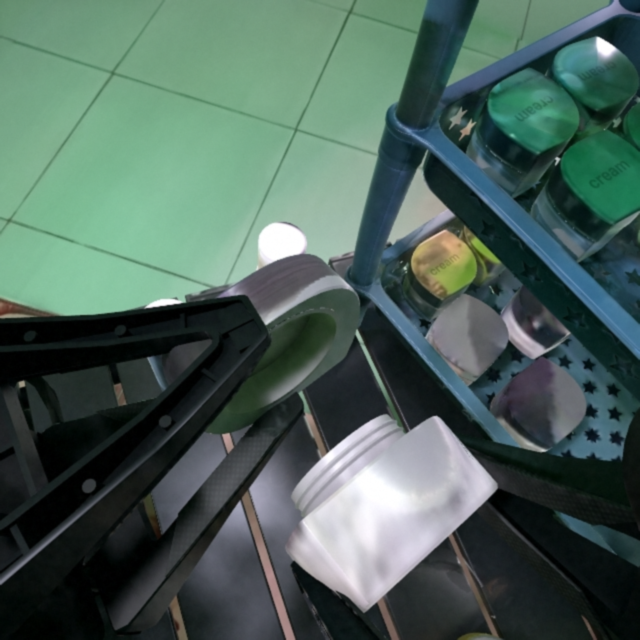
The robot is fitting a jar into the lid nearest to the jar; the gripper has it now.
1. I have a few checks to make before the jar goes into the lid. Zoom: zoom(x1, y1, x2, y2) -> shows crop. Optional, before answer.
zoom(180, 220, 540, 580)
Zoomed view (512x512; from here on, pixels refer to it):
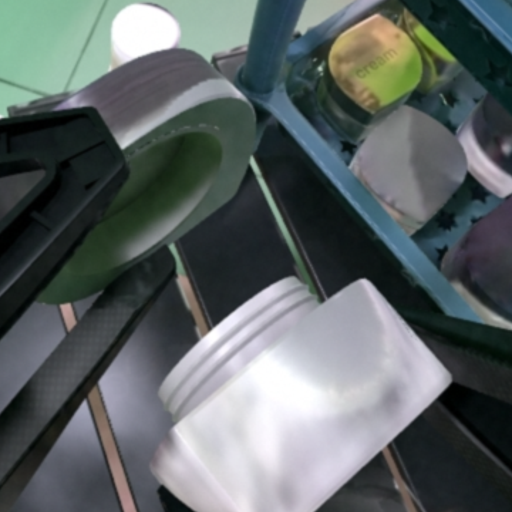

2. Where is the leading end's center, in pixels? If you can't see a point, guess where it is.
[229, 337]

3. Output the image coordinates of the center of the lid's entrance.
[145, 206]

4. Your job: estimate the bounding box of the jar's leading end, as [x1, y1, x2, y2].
[157, 276, 297, 397]

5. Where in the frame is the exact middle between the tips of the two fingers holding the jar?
[286, 414]

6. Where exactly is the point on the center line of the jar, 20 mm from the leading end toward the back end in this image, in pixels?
[297, 419]

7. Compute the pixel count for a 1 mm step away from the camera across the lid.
2.1

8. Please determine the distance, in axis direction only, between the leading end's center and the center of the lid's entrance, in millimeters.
25.0

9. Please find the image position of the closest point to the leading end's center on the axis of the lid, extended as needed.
[227, 306]

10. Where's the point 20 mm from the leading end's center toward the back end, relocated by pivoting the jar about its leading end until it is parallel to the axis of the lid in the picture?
[296, 419]

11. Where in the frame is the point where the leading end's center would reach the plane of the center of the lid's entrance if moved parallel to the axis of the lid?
[155, 245]

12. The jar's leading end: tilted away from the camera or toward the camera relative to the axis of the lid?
toward

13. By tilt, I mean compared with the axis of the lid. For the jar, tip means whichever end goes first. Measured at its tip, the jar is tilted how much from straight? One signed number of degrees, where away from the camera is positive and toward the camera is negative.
-3.4°

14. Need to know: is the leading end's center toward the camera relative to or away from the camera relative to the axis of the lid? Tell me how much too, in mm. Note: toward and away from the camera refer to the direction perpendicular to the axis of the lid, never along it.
18.9 mm away

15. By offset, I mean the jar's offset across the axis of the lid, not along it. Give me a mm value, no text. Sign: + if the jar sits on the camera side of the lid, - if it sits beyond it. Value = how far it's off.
-18.9
